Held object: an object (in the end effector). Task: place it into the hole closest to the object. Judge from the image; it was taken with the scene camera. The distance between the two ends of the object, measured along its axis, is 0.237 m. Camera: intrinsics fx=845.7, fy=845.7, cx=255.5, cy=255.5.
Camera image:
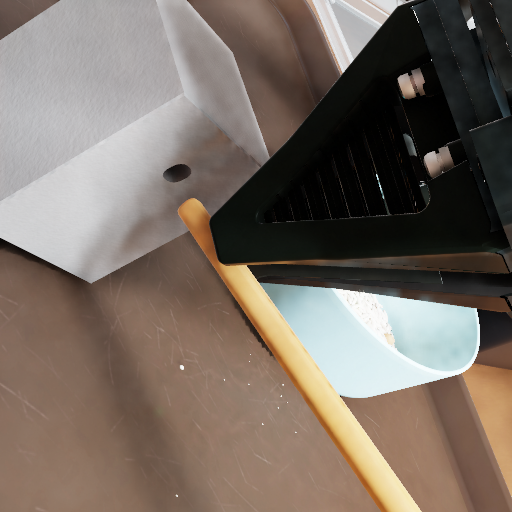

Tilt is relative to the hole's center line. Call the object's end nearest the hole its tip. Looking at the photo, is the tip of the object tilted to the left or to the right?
To the left.
